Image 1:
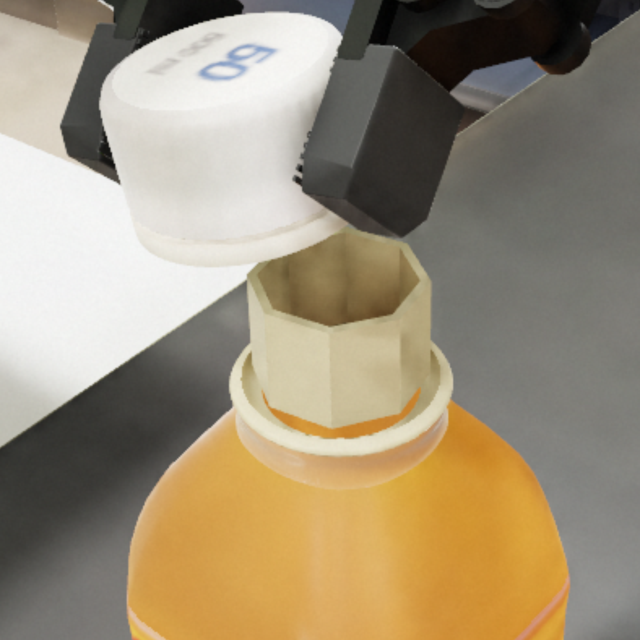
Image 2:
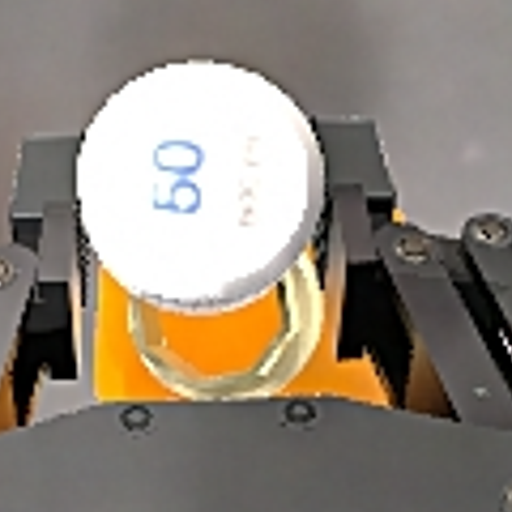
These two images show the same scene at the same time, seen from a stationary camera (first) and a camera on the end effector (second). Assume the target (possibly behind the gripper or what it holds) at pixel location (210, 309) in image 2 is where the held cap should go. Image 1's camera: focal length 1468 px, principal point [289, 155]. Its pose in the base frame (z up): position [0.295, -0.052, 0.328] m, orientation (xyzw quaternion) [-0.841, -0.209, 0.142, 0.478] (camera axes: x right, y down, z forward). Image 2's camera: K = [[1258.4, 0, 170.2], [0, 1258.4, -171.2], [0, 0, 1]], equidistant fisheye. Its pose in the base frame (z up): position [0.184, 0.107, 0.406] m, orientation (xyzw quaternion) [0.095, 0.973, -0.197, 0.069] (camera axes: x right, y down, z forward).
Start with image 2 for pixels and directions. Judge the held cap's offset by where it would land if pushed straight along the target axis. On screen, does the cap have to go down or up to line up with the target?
Down
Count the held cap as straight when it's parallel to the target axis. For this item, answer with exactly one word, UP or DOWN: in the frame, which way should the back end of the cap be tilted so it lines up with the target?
DOWN
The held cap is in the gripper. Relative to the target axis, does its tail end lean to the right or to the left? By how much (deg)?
right, 9.4°
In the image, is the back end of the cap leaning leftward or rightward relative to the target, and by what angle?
Rightward, 9.4°
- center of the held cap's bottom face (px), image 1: [255, 200]
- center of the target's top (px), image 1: [337, 277]
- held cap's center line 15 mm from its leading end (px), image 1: [230, 99]
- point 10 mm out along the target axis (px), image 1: [335, 219]
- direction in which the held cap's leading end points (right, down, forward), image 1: [0.21, 0.87, 0.45]
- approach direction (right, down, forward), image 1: [0.04, 0.86, 0.50]
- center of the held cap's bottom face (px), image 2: [198, 203]
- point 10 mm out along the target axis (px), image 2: [200, 308]
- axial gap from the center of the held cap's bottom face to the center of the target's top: 20.4 mm
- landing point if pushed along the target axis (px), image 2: [218, 214]
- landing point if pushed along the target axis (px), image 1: [263, 325]
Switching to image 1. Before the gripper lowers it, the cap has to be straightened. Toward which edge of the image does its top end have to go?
Right
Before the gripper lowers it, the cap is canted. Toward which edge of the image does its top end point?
Left
